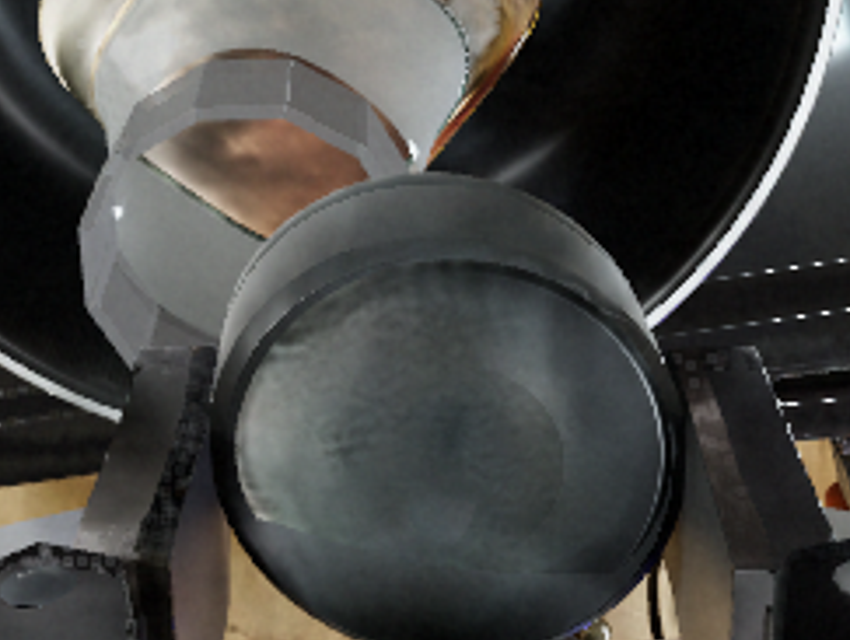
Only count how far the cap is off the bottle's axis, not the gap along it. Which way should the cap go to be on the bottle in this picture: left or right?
left
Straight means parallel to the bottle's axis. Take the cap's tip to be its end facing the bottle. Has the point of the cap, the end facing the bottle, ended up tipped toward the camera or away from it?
Away from it
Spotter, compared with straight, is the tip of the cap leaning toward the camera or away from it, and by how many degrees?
Away from the camera, 4°
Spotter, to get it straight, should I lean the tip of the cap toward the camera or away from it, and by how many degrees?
Toward the camera, 4°
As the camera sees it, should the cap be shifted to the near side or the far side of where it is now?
the near side
